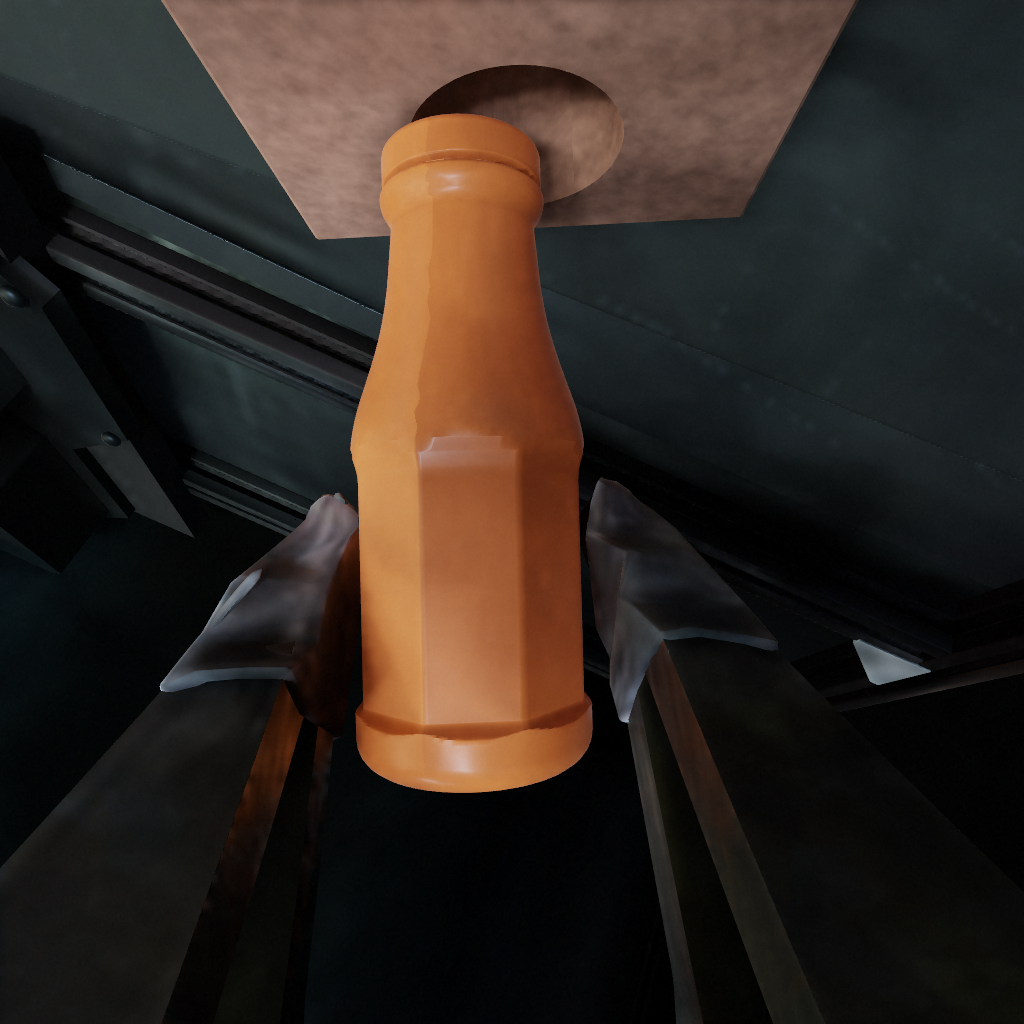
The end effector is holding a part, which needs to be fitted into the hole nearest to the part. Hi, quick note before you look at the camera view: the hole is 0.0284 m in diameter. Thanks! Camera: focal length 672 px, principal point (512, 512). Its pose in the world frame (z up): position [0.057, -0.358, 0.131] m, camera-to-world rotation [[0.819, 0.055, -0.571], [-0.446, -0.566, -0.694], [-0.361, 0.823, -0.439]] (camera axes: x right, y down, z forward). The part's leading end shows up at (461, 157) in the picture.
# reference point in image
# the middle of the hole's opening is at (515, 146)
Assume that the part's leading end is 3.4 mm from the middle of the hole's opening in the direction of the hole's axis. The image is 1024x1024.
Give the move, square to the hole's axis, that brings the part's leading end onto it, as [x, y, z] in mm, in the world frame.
[4.1, -5.4, -3.8]
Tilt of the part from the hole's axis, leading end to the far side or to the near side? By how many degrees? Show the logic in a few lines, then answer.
If it were straight, the part would be seen about 56° from end-on
It's seen about 61° from end-on
Its tail end leans 61 - 56 = 5° to the far side, so its leading end points to the near side
So: 5° to the near side
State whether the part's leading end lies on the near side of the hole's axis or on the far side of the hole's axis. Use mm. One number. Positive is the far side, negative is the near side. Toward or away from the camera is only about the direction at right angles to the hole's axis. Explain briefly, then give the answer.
Leading end at (461, 157), hole at (515, 146)
Gap along the axis ≈ 3.4 mm
Pushed straight in, it lands at (460, 132)
Its miss has a component of 15.1 px to the near side
Scale that way ≈ 5.07 px/mm
Offset = 15.1 / 5.07 = 3.0 mm
So: -3.0
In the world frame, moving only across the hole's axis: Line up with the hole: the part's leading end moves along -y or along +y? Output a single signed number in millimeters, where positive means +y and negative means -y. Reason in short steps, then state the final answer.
Move right ≈ 7.2 mm, along [0.81, -0.44, -0.39]
Move to the far side ≈ 3.0 mm, along [-0.57, -0.75, -0.34]
y: 7.2 × -0.44 + 3.0 × -0.75 = -5.4 mm
So: -5.4
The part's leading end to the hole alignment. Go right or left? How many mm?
7.2 mm right
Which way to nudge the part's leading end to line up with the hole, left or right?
Right
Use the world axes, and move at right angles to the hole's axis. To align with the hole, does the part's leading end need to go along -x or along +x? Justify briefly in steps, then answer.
Move right ≈ 7.2 mm, along [0.81, -0.44, -0.39]
Move to the far side ≈ 3.0 mm, along [-0.57, -0.75, -0.34]
x: 7.2 × 0.81 + 3.0 × -0.57 = 4.1 mm
So: +x
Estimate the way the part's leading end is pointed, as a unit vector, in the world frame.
[-0.08, 0.57, -0.82]
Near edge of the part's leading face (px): (455, 109)
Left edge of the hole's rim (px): (408, 149)
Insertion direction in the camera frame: [-0.03, -0.99, 0.11]
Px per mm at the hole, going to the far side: 4.9
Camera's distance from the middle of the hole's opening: 10.2 cm
